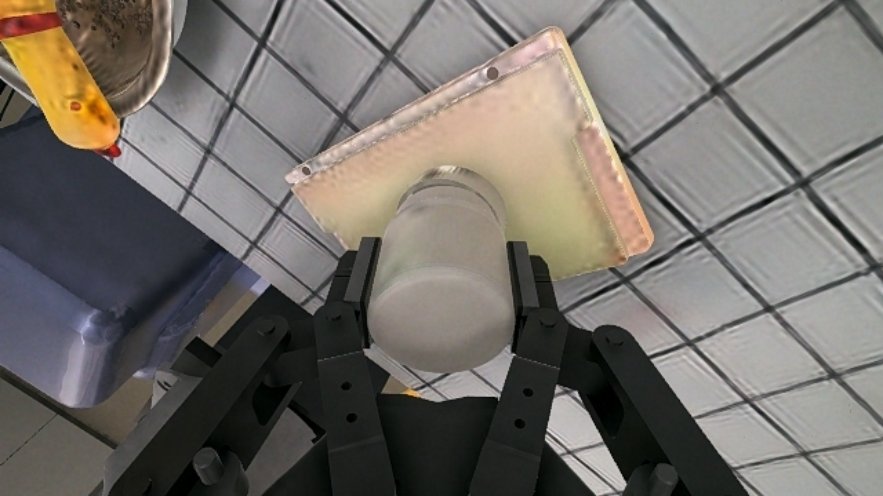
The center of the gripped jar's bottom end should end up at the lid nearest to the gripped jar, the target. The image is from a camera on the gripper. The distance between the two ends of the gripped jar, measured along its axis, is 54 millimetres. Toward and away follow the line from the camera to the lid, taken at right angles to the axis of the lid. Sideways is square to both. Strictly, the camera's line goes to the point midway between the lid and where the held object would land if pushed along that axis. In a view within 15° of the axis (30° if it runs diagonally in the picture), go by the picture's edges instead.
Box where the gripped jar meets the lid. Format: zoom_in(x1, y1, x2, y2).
zoom_in(310, 140, 600, 430)
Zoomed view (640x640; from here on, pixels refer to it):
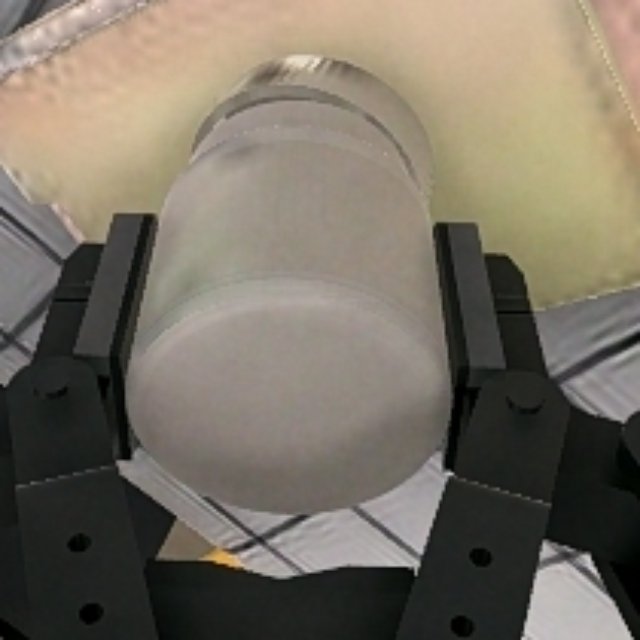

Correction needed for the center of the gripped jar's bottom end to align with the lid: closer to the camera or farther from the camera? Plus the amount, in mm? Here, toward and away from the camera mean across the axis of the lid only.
Farther, 4.3 mm

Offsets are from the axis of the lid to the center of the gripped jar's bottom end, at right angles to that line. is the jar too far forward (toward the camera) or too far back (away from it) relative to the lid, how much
too far forward, 4.3 mm
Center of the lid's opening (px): [302, 194]
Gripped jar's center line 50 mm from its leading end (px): [288, 398]
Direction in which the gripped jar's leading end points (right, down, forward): [0.03, -0.61, 0.79]
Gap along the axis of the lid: 7.5 mm
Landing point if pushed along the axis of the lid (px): [309, 177]
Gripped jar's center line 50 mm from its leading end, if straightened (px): [193, 383]
